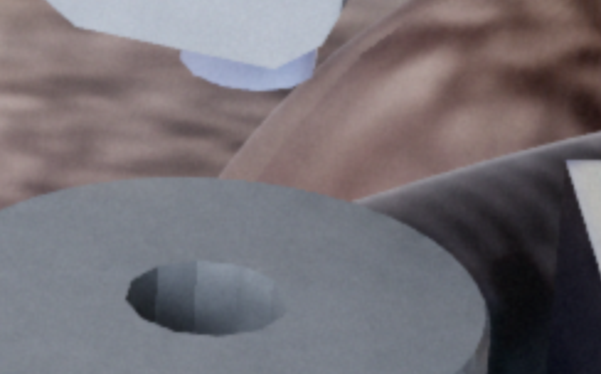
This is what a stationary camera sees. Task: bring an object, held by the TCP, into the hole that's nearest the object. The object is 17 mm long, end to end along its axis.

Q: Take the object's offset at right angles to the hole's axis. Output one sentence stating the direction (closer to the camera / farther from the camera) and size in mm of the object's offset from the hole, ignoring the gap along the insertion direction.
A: The object is 0.7 mm farther from the camera.

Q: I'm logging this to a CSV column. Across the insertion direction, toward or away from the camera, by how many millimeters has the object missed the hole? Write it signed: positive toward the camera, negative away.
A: -0.7

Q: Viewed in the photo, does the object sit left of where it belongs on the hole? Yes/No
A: No

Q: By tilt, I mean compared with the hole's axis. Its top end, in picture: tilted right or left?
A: right

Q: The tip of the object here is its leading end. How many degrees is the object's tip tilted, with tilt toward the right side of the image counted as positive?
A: -2°

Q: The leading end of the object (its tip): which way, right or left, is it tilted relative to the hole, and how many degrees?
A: Left, 2°
